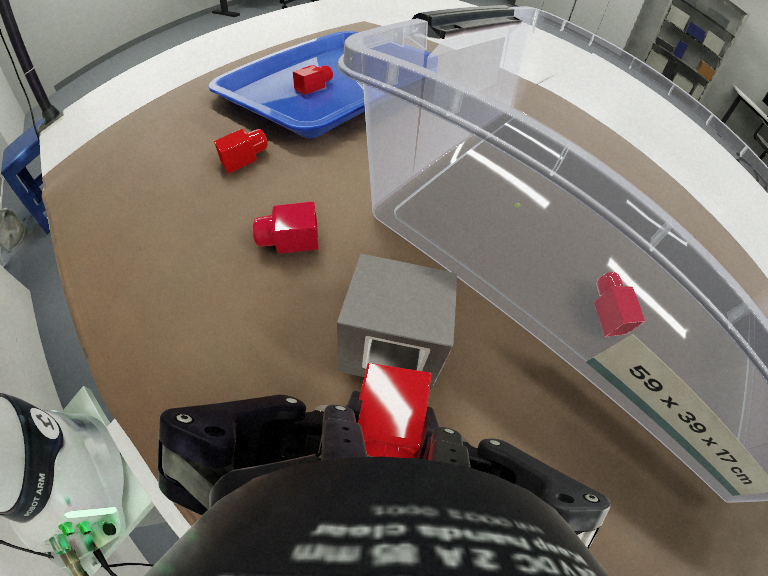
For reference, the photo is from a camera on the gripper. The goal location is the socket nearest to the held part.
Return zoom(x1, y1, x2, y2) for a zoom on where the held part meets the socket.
zoom(300, 250, 520, 470)
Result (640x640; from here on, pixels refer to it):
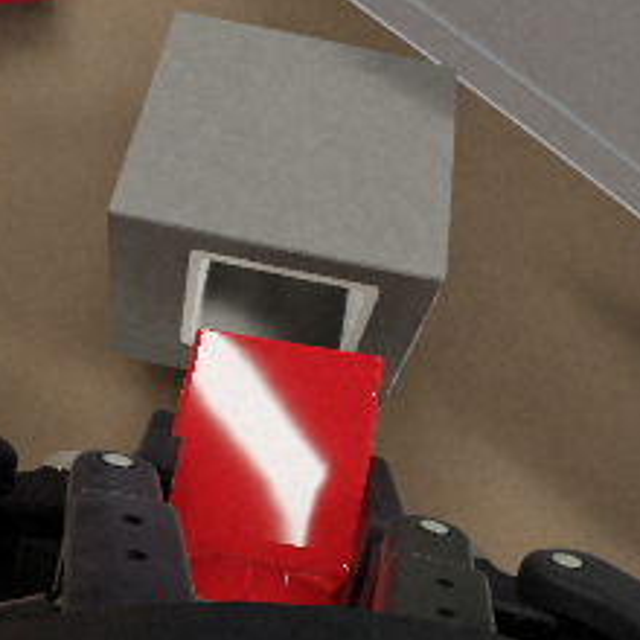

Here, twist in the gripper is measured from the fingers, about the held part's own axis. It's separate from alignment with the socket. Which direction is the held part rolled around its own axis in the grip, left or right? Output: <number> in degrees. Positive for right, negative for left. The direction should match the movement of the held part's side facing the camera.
-6.8

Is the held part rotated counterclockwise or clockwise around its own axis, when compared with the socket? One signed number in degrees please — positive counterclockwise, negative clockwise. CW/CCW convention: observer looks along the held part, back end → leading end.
5.5

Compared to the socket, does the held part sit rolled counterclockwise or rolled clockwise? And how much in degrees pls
Counterclockwise, 5.5°

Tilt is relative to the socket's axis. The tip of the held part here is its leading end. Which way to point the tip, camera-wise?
Away from the camera.

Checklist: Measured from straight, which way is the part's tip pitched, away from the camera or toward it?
The tip is pitched 5.3° toward the camera.

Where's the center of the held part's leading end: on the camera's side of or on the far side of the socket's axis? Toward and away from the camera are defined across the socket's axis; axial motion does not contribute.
Camera's side

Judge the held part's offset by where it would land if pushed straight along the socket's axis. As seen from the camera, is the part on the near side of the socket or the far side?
near

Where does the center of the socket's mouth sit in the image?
(273, 317)

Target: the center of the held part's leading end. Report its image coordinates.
(286, 378)

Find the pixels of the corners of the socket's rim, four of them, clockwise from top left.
(201, 257), (367, 291), (336, 369), (190, 339)

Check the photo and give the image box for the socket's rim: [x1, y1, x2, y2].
[190, 257, 367, 369]

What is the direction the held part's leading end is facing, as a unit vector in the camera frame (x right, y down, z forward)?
[0.19, -0.77, 0.61]

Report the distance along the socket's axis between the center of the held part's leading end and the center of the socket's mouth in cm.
2.2 cm

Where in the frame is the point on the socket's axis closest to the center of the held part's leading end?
(255, 411)

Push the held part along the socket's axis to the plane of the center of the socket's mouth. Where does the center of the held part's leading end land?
(303, 279)
